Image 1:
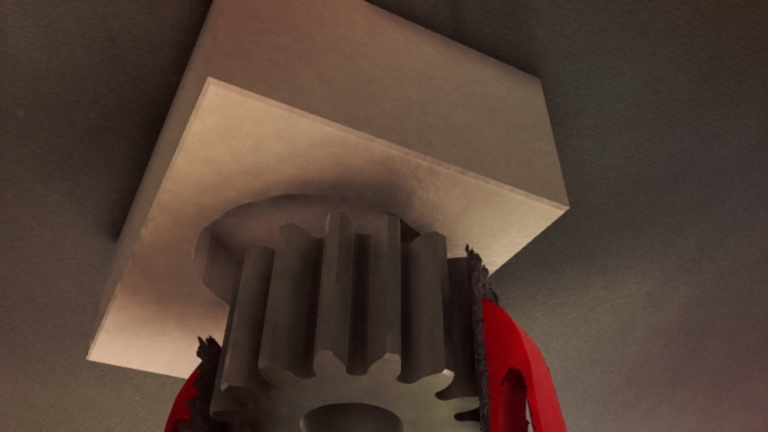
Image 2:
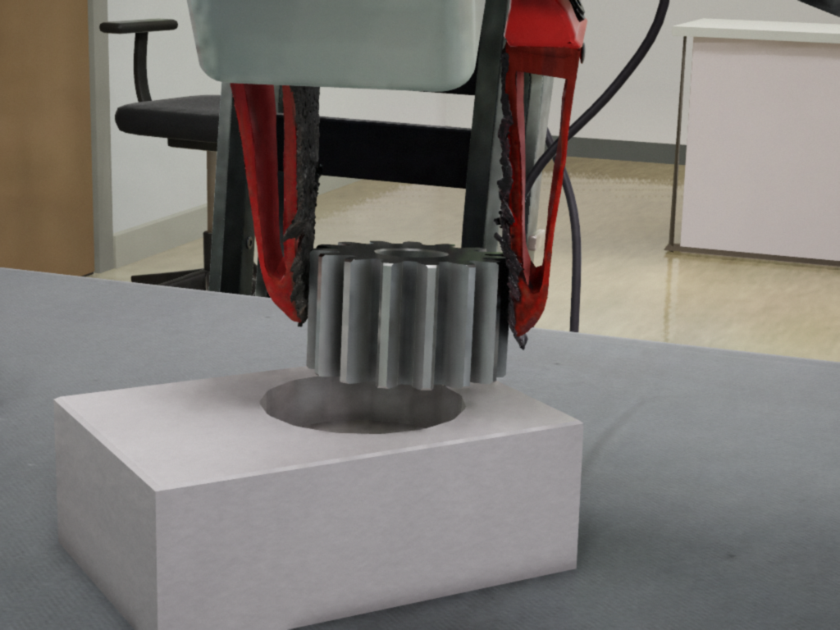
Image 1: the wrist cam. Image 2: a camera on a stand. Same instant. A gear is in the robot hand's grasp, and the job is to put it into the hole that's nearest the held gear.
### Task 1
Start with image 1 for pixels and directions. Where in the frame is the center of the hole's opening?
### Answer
(314, 268)
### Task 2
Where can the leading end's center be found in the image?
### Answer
(358, 292)
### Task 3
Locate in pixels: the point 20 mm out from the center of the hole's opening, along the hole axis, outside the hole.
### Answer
(308, 367)
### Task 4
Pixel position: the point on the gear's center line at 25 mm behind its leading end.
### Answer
(351, 426)
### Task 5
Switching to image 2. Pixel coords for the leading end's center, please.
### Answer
(406, 369)
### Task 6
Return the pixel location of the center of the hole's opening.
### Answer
(363, 401)
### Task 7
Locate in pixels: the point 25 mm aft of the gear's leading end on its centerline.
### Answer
(411, 253)
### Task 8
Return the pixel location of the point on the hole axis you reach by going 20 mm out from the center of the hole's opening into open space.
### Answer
(364, 311)
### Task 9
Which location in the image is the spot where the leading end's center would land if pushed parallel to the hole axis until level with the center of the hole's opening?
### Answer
(405, 404)
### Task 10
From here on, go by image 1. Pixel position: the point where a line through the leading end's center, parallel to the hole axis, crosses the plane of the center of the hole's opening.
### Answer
(358, 256)
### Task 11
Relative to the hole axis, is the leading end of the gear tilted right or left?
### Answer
right
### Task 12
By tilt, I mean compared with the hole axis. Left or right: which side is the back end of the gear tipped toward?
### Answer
Left
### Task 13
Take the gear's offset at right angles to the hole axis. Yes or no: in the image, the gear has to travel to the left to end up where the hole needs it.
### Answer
Yes
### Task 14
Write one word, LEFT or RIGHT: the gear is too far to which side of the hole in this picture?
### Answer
RIGHT
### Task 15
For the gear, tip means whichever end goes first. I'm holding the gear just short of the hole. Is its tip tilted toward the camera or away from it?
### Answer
Away from the camera.
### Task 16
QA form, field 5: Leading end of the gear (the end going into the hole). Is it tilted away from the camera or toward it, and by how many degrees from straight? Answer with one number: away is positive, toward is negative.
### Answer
4.7°
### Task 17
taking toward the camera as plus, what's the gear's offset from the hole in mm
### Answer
+4.4 mm
